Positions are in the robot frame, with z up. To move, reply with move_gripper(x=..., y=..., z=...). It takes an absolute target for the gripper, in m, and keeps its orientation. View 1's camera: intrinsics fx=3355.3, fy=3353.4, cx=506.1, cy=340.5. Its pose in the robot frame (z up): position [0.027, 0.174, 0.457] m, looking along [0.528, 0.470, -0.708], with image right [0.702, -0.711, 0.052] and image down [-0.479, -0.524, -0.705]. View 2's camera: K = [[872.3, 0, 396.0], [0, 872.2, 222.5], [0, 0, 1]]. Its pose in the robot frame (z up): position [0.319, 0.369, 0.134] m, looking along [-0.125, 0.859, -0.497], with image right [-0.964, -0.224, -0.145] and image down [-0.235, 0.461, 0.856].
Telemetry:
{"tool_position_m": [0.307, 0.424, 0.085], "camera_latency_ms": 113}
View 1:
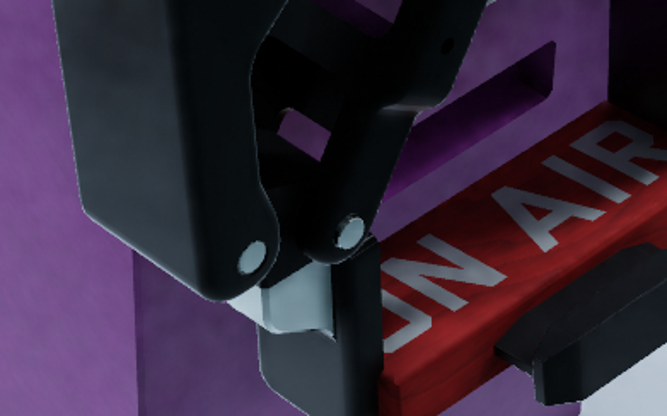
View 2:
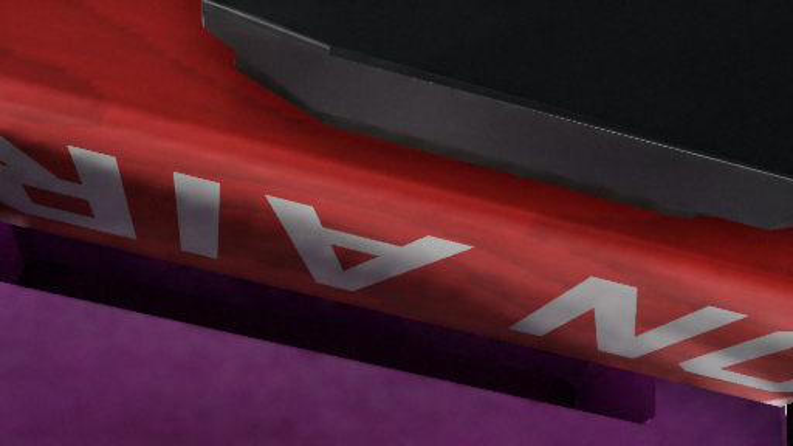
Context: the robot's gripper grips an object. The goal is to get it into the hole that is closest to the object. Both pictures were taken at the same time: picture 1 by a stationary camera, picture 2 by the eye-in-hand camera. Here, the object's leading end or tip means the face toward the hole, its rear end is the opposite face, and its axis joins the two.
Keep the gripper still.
move_gripper(x=0.307, y=0.424, z=0.085)
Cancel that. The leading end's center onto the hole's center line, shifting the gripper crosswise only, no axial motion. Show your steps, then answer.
Now at [0.307, 0.424, 0.085]
Move by [0.005, 0.000, -0.002]
x: 0.307 + 0.005 = 0.312
y: 0.424 + 0.000 = 0.424
z: 0.085 - 0.002 = 0.083
=> move_gripper(x=0.312, y=0.424, z=0.083)
